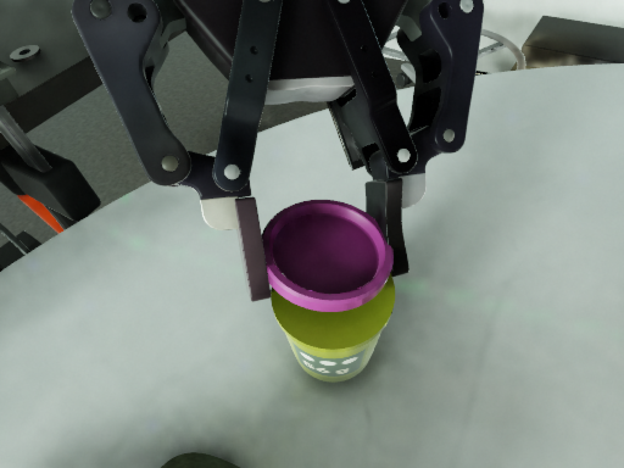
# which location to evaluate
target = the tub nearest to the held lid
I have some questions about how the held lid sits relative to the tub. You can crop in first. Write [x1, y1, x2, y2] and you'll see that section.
[220, 150, 460, 390]
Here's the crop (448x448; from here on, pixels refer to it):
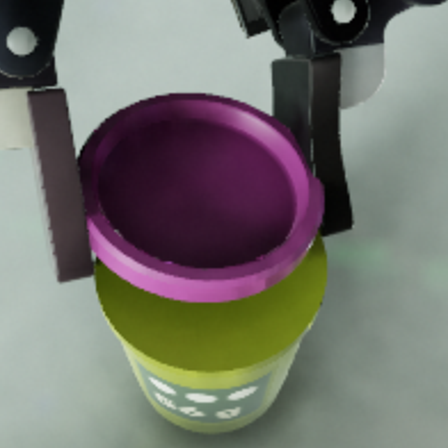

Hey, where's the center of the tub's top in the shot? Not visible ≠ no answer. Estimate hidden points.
[209, 259]

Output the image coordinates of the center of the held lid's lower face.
[196, 196]

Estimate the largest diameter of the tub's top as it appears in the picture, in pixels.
233

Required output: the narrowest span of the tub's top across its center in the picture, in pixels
203

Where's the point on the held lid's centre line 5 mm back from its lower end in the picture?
[198, 180]

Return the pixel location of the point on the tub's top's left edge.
[92, 270]

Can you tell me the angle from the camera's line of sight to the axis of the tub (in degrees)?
30.3

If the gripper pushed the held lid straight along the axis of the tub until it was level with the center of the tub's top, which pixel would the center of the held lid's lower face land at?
[197, 210]

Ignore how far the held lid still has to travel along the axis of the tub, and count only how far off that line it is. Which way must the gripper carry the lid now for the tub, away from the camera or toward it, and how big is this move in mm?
Toward the camera, 12.2 mm.

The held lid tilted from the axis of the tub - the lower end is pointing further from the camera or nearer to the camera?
nearer

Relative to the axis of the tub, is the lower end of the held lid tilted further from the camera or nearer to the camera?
nearer

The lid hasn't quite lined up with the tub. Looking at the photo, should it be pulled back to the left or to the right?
It should be pulled back to the right.

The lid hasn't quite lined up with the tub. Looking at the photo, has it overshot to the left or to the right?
It has overshot to the left.

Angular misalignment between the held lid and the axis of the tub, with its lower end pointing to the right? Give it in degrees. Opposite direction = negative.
-9.4

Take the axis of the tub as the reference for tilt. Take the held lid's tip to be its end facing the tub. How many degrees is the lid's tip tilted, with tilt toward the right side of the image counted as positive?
-9.4°

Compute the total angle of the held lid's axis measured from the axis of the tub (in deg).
9.6
